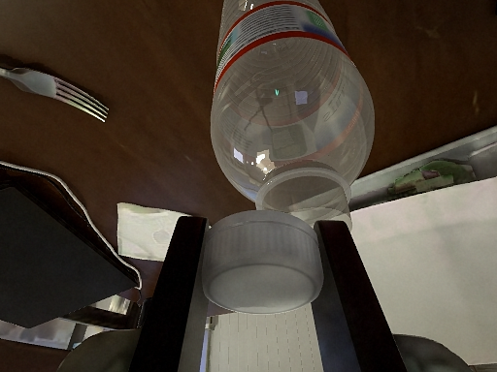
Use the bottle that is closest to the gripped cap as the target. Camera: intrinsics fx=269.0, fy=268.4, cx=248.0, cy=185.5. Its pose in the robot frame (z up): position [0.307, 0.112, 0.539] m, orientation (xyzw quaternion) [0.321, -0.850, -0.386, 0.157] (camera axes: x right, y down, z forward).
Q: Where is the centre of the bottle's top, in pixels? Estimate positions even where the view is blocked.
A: (308, 232)

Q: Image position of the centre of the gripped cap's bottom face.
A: (260, 246)

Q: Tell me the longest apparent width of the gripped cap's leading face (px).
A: 114

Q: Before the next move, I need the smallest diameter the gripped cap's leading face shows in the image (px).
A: 66

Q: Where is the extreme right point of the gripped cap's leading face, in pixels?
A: (318, 242)

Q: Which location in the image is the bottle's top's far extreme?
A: (308, 252)

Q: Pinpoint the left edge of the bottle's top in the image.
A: (265, 236)

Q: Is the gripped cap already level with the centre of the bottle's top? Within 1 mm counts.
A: no

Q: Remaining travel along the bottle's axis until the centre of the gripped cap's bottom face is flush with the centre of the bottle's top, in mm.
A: 7.3 mm

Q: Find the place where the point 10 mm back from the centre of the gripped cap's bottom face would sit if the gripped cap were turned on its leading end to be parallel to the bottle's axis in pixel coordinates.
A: (262, 286)

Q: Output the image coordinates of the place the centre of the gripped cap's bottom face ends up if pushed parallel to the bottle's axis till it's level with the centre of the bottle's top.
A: (259, 222)

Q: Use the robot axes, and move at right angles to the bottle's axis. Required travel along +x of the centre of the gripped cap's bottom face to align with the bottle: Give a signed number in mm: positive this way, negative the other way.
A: -14.4

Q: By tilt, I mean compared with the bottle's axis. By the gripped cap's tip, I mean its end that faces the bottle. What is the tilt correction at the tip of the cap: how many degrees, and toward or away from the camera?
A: 6° toward the camera

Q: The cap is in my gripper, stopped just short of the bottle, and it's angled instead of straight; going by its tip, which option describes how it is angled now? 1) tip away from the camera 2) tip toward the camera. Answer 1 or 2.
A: 1

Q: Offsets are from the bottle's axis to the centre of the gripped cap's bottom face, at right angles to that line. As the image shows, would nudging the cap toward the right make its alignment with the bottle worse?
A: No

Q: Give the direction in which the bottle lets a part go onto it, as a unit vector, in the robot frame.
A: [0.00, 0.00, -1.00]

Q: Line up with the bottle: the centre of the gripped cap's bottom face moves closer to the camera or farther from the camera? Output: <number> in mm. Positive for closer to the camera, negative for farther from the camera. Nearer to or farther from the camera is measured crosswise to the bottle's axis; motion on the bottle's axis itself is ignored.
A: -7.9

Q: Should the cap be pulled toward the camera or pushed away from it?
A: pushed

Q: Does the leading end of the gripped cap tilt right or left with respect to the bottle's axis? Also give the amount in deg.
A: 1 degree right

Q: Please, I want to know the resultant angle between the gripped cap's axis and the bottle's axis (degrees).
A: 7
